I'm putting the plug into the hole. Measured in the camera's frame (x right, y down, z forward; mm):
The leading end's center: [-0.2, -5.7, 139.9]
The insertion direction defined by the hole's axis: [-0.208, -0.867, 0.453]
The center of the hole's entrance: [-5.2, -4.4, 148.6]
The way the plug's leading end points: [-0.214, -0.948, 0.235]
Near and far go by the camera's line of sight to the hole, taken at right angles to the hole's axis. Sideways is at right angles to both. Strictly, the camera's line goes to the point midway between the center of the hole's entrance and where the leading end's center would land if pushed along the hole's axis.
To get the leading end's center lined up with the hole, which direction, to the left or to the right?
Left
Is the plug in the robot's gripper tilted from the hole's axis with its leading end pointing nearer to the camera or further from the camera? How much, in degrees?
13° nearer
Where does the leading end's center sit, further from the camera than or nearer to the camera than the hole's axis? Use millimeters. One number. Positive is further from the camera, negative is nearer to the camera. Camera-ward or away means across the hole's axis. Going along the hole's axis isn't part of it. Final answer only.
-7.9
